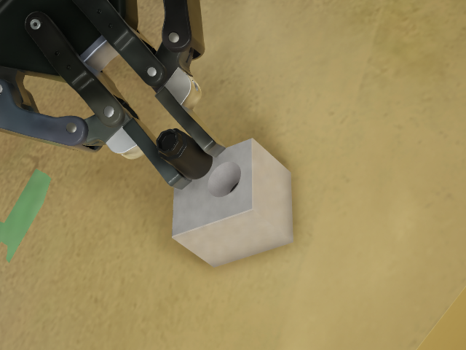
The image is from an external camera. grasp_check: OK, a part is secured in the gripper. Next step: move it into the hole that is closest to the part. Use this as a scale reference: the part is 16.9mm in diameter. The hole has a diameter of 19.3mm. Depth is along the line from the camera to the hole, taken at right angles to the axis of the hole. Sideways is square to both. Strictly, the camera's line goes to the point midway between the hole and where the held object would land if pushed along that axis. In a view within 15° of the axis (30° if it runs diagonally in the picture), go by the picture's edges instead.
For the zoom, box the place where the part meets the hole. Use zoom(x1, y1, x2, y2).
zoom(150, 110, 300, 260)
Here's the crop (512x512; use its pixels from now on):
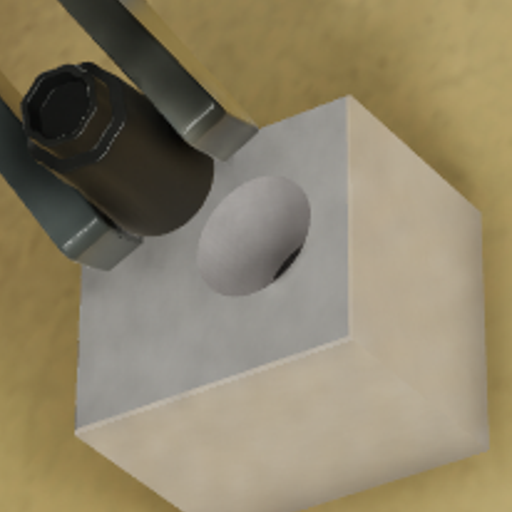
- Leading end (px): (159,179)
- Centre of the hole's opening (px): (253,235)
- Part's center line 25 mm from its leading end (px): (73,115)
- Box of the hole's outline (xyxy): [197, 175, 310, 296]
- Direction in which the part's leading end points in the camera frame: [0.43, 0.32, 0.84]
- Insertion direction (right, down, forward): [0.55, 0.46, 0.69]
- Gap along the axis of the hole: 20 mm
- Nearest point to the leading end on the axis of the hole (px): (170,167)
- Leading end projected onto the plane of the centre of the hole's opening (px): (243,247)
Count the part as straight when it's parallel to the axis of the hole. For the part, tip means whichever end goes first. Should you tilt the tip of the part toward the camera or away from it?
toward
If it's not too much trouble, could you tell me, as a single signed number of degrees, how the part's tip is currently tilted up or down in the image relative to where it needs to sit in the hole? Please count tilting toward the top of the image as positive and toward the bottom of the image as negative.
+2°
